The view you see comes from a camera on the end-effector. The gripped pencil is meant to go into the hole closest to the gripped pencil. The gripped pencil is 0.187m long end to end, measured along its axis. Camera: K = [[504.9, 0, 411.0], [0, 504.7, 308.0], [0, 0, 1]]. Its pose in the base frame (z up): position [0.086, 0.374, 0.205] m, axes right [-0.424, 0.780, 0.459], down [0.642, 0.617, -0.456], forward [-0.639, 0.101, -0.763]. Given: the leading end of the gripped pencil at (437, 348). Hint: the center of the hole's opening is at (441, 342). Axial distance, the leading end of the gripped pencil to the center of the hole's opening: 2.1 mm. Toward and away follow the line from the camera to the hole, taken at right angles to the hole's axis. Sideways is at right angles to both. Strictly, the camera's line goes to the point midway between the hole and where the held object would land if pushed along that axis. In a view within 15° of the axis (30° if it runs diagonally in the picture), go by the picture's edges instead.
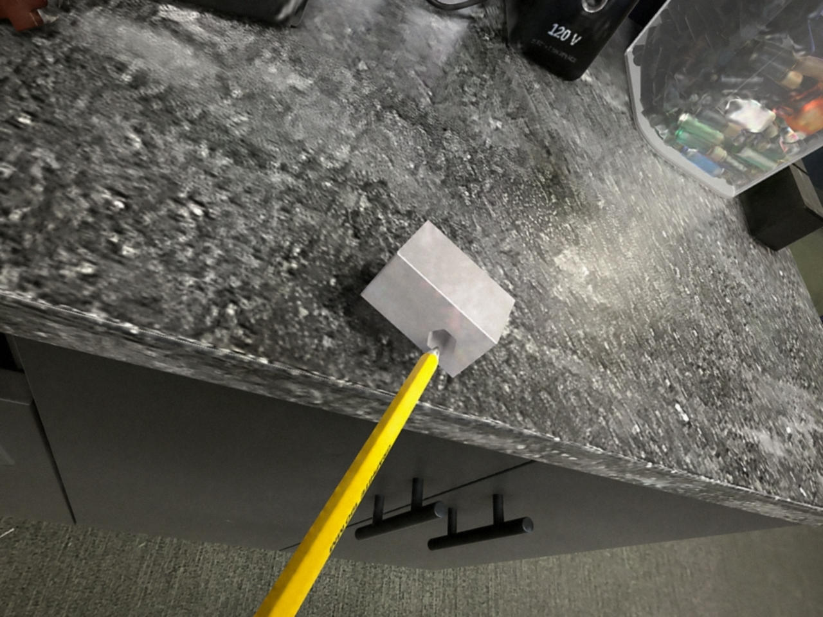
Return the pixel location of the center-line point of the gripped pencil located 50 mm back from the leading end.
(393, 420)
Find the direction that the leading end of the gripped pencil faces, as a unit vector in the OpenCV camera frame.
[0.34, -0.42, 0.84]
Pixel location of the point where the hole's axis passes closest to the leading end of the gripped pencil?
(440, 345)
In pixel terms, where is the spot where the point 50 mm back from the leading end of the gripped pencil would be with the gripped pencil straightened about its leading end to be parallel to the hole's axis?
(389, 429)
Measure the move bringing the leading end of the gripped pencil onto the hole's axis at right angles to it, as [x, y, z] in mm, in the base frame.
[-0.4, -0.1, 1.9]
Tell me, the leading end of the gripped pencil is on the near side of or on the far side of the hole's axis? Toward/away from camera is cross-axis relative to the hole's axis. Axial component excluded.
far side
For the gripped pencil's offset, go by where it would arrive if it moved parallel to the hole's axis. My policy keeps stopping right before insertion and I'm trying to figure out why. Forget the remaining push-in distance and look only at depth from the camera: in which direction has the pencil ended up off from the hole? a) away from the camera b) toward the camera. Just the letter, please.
a
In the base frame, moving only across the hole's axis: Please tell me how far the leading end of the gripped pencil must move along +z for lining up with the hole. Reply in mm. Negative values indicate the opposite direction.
1.9
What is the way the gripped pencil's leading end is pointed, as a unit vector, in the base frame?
[-0.95, 0.09, -0.30]
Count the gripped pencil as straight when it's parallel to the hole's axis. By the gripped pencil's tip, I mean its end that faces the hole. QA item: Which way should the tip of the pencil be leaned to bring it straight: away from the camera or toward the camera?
The tip should be leaned 5° toward the camera.
